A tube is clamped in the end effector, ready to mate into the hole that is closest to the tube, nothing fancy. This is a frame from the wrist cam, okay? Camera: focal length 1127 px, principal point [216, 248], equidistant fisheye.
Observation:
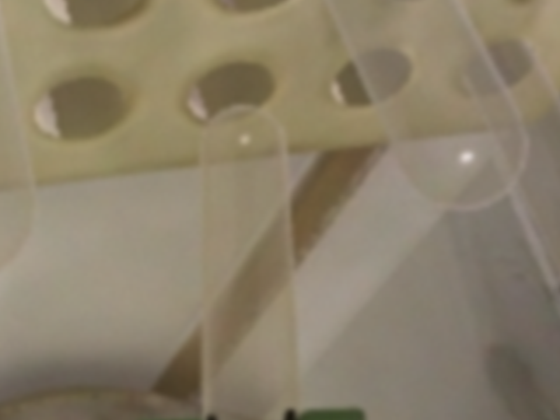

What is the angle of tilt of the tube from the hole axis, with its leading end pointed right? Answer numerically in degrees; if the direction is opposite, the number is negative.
13.8
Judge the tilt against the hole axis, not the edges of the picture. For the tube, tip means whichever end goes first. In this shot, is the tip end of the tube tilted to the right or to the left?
It's tilted to the right.
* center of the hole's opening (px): [232, 92]
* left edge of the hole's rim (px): [189, 107]
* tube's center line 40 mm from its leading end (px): [251, 385]
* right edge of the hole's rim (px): [274, 77]
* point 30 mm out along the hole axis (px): [296, 273]
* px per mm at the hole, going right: 7.3
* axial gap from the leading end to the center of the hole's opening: 0.40 cm
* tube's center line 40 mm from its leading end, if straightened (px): [333, 372]
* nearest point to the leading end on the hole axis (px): [239, 113]
